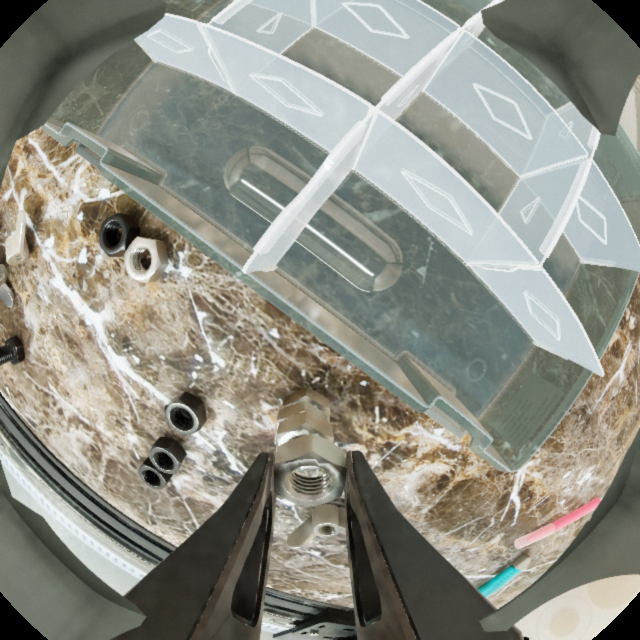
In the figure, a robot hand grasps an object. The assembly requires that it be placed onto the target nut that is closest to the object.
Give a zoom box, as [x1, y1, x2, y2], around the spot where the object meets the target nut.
[230, 370, 390, 530]
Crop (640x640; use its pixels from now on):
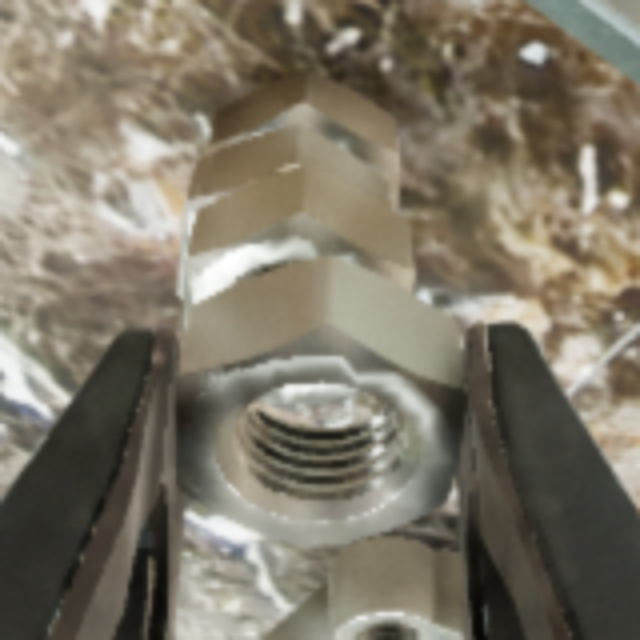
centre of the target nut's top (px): (296, 325)
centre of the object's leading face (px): (319, 364)
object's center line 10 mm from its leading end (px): (317, 436)
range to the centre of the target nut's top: 12.4 cm
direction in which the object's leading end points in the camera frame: [-0.02, -0.20, 0.98]
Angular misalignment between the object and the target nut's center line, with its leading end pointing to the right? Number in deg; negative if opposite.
0
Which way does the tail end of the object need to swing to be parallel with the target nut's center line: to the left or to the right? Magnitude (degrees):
0°
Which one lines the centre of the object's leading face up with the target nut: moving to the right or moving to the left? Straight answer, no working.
left
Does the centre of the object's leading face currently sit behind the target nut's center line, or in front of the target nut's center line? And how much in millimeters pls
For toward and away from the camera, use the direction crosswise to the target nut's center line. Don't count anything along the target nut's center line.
6 mm in front
